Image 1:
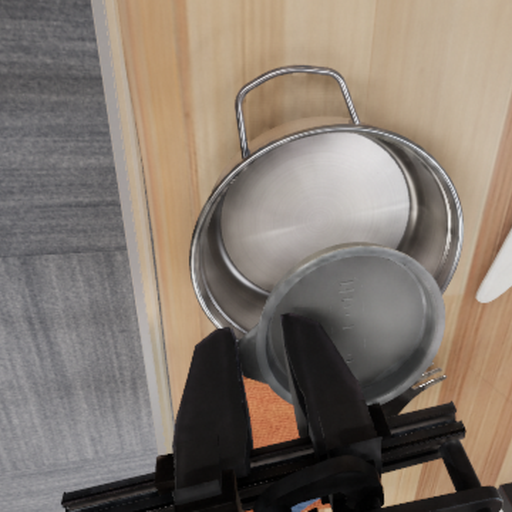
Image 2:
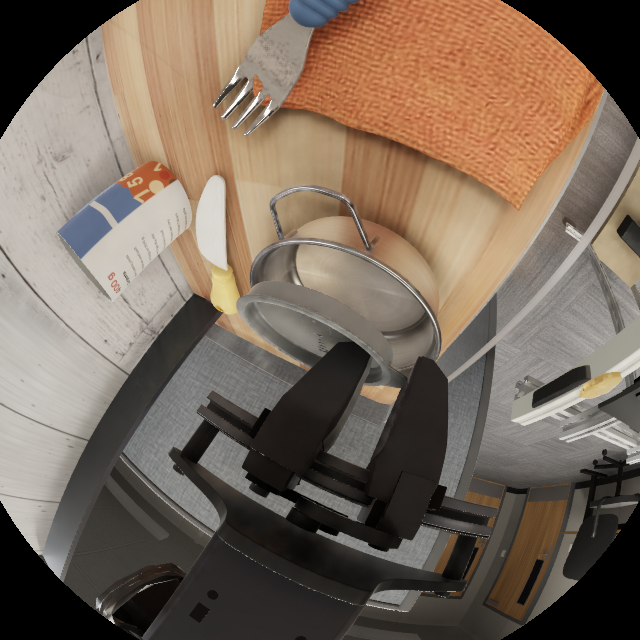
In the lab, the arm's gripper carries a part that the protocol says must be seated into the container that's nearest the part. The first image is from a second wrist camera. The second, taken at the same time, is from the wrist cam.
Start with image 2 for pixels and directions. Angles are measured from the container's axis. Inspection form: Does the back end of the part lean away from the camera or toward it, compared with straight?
The back end leans 7° away from the camera.

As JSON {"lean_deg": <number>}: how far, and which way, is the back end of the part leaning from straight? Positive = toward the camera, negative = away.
{"lean_deg": -7}

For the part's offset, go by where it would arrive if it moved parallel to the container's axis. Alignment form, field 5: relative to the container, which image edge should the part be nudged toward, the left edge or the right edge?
Right edge

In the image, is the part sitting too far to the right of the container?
No

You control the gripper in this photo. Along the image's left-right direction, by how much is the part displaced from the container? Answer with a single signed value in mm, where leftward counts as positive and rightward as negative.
+5.6 mm

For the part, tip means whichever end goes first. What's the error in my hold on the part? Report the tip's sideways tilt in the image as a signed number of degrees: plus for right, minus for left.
-2°

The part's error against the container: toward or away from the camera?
Toward

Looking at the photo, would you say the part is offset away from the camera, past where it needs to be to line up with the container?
No

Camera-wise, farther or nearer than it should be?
Nearer
